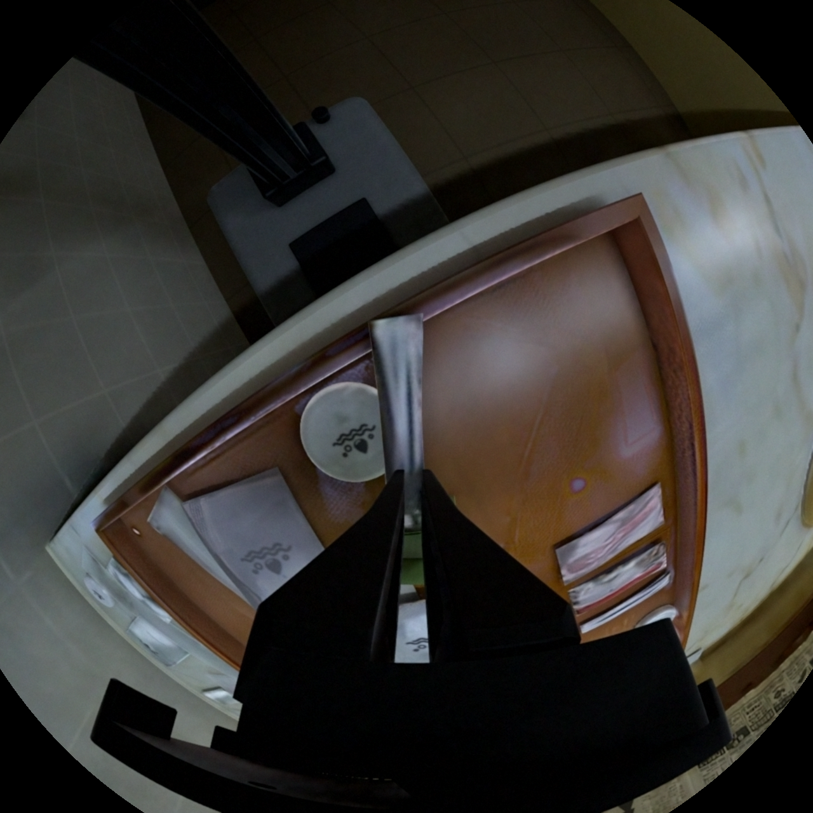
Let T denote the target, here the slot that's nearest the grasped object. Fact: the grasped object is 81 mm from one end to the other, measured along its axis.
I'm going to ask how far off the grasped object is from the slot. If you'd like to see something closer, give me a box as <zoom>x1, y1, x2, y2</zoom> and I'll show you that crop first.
<zoom>340, 410, 510, 580</zoom>
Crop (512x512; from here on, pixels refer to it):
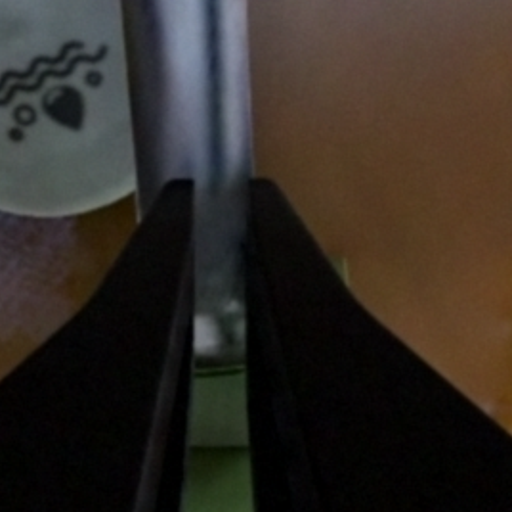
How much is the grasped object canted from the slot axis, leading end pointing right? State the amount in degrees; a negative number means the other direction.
0
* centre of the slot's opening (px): (205, 365)
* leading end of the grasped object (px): (208, 374)
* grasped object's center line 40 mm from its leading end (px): (190, 90)
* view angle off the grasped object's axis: 51°
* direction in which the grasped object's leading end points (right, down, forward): [0.05, 0.95, 0.30]
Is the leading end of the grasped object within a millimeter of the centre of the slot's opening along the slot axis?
yes
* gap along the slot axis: 0.2 mm
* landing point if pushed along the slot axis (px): (208, 375)
